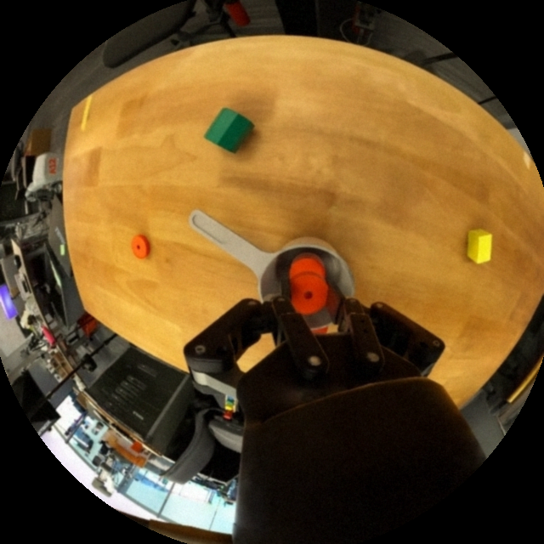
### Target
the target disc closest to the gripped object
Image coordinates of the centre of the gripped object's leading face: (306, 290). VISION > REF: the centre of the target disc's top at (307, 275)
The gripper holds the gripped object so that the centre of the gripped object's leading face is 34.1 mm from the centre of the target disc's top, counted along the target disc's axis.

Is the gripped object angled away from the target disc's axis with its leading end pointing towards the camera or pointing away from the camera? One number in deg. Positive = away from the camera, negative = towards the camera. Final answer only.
2
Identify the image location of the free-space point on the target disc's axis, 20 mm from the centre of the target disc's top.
(306, 283)
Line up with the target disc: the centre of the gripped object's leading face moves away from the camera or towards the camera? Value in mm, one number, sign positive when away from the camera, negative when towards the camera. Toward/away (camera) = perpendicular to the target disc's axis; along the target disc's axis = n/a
0.0
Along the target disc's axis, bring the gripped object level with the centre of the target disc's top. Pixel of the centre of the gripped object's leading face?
(307, 275)
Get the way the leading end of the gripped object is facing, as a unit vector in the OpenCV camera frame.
[0.02, -0.36, 0.93]
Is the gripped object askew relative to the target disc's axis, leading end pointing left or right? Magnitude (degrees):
Left, 10°
